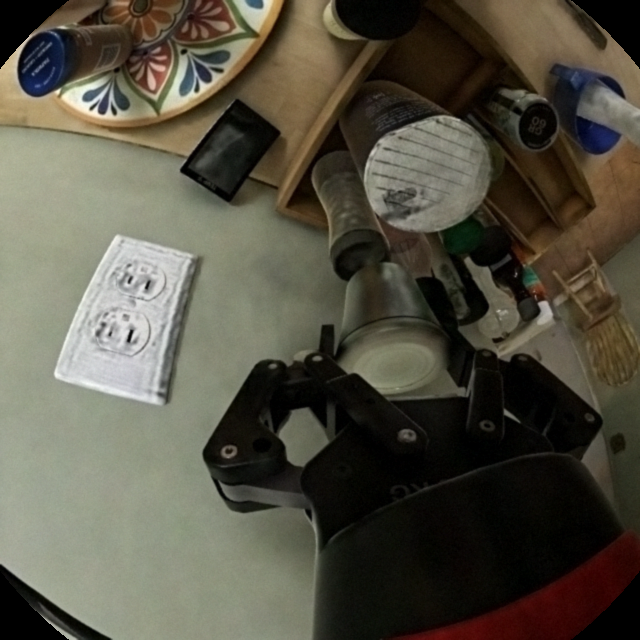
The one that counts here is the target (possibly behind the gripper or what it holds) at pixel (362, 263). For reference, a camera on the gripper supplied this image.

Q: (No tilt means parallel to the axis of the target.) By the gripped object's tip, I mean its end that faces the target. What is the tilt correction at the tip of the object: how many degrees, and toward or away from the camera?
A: 9.5° toward the camera
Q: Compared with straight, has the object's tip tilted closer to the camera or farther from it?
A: Farther from the camera.
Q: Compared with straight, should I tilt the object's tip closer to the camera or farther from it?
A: Closer to the camera.
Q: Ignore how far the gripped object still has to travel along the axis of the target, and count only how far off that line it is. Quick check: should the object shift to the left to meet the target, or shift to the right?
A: It should shift to the left.
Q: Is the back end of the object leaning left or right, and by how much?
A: Left, 2.0°
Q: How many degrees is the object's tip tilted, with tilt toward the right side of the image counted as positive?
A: 2.0°
